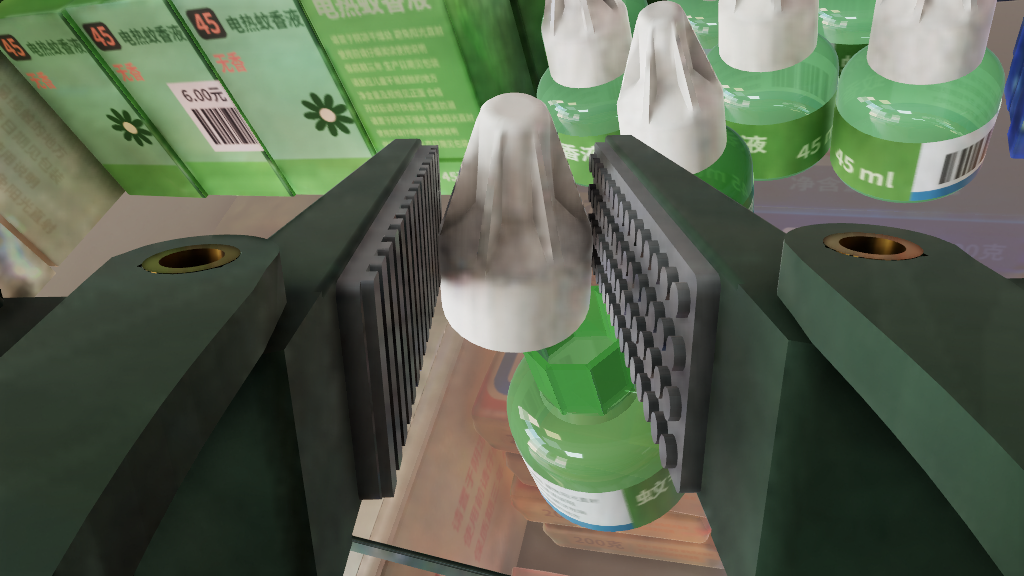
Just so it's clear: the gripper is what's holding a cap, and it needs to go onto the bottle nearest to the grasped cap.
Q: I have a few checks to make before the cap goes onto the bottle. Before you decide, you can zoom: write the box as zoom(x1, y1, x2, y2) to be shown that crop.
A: zoom(340, 0, 750, 410)
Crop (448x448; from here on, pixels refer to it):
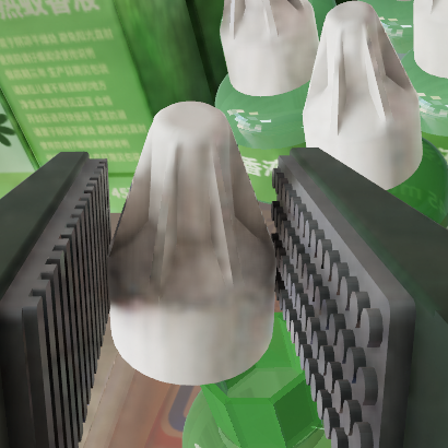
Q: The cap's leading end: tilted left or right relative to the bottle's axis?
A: left
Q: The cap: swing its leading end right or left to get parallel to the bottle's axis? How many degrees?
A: right, 15°
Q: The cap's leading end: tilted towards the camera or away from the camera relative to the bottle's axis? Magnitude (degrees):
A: towards, 1°
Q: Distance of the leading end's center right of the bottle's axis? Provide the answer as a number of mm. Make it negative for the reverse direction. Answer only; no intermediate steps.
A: -8.3
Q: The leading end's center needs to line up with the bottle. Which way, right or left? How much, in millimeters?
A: right, 8.3 mm
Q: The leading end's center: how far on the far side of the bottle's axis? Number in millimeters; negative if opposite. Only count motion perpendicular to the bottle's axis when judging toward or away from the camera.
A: 2.0
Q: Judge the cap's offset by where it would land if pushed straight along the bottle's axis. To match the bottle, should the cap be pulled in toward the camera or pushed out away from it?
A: Pulled in
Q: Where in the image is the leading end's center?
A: (192, 325)
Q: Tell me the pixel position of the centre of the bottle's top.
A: (254, 356)
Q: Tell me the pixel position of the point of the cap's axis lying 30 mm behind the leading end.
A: (190, 174)
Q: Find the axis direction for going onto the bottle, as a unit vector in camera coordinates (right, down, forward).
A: [0.25, 0.64, 0.73]
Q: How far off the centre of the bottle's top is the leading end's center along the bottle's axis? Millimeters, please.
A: 11.0 mm
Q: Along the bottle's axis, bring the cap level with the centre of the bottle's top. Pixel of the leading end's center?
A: (207, 363)
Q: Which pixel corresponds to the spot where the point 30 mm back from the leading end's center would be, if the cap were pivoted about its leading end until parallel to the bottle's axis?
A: (138, 190)
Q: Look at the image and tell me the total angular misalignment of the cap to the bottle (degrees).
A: 15°
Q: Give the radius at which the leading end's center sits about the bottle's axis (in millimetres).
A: 8.5 mm
